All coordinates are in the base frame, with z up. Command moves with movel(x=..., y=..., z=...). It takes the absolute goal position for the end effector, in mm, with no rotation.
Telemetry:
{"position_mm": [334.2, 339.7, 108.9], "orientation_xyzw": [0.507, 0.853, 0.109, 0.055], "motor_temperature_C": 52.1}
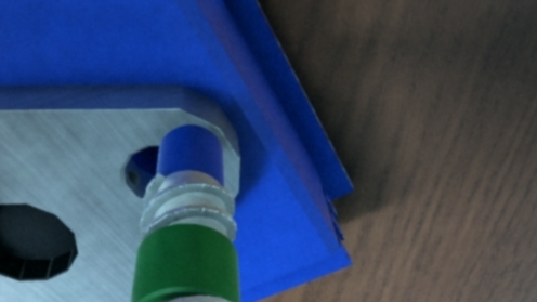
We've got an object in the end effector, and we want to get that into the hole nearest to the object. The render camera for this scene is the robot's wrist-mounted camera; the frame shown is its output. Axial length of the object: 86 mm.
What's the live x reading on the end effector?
334.2
